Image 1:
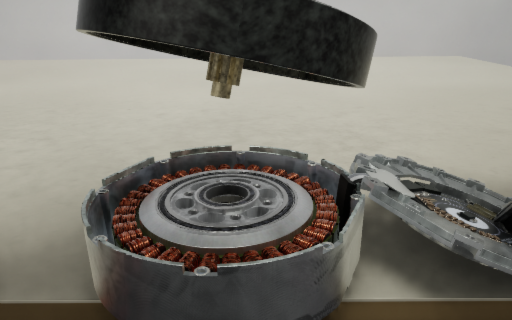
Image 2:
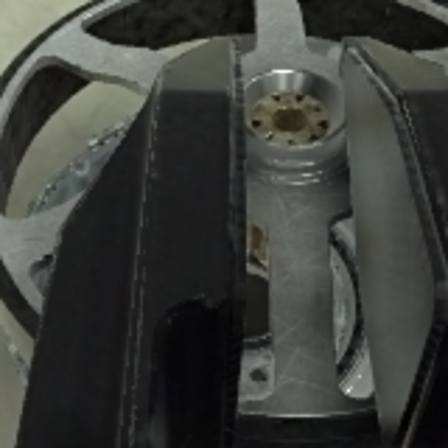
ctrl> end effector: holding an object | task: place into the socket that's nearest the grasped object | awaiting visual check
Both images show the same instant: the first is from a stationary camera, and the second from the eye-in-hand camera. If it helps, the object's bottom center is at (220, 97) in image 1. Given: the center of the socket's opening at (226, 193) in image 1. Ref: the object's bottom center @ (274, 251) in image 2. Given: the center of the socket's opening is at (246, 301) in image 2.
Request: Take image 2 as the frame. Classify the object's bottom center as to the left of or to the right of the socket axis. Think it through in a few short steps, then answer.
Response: Bottom at (274, 251), socket at (246, 301)
Gap along the axis ≈ 35.0 mm
Pushed straight in, it lands at (258, 313)
Its miss has a component of 14.7 px right
Scale that way ≈ 5.18 px/mm
Offset = 14.7 / 5.18 = 2.8 mm
=> right
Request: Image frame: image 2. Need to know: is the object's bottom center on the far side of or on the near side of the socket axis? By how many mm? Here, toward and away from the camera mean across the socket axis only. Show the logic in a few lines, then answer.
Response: Image 2: bottom at (274, 251), socket at (246, 301)
Image 1: bottom at (220, 97), socket at (226, 193)
Let g be the gap along the axis, d the offset away from image 2's camera, and s the offset to the right in image 2
s ≈ 2.8 mm
In image 2 it looks 8.6 mm out along the axis: 0.3 g + 0.95 d - 0.03 s = 8.6
In image 1 it looks 30.4 mm out along the axis: 0.91 g + 0.13 d - 0.4 s = 30.4
Solving: g = 34.9 mm, d = -1.9 mm
=> near side, 1.9 mm
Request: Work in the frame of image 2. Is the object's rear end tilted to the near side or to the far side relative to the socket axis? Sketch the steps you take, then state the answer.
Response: Bottom at (274, 251)
30 mm back along its center line: (289, 119)
If it were straight, that would be at (294, 166)
The difference has a component of 49.4 px to the far side
At about 6.81 px/mm, that's 49.4 / 6.81 = 7.3 mm
Its rear end leans asin(7.3 / 30) = 14° that way, so its bottom points to the near side
=> far side
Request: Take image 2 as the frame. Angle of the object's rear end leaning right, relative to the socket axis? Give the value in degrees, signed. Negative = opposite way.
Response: -4
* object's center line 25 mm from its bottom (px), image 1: (234, 15)
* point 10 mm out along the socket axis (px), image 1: (225, 167)
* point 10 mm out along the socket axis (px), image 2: (249, 285)
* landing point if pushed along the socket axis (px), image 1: (224, 197)
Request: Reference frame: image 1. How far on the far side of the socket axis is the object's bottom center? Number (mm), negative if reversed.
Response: -3.3
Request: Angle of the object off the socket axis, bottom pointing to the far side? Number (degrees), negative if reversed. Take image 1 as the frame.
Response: -8
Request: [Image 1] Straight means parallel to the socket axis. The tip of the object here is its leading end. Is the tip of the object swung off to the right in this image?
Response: No.
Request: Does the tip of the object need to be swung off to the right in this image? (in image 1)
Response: Yes.
